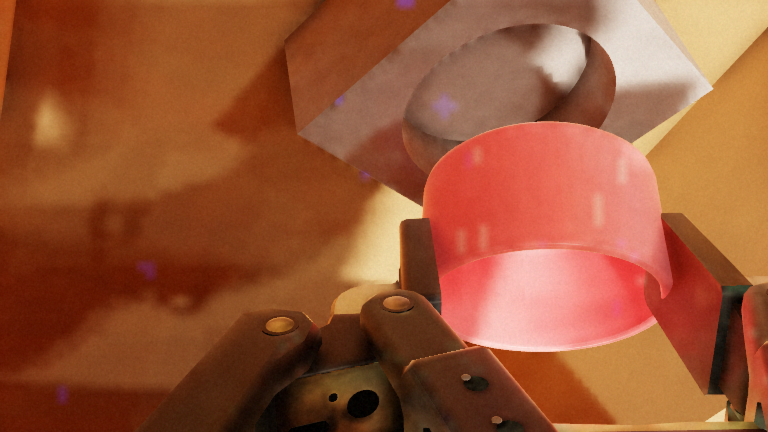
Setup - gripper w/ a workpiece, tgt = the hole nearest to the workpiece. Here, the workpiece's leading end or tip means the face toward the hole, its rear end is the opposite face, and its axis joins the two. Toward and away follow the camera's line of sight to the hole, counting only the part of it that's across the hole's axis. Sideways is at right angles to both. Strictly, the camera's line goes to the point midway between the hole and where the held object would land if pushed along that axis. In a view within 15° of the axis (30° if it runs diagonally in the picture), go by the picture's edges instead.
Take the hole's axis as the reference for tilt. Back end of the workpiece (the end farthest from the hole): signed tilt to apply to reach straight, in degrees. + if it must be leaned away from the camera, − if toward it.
-2°
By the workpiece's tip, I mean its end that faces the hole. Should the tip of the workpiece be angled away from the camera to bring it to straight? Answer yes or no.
yes
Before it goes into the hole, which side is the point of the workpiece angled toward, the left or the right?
It's angled toward the right.
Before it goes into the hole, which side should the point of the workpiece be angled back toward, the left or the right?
It should be angled back toward the left.
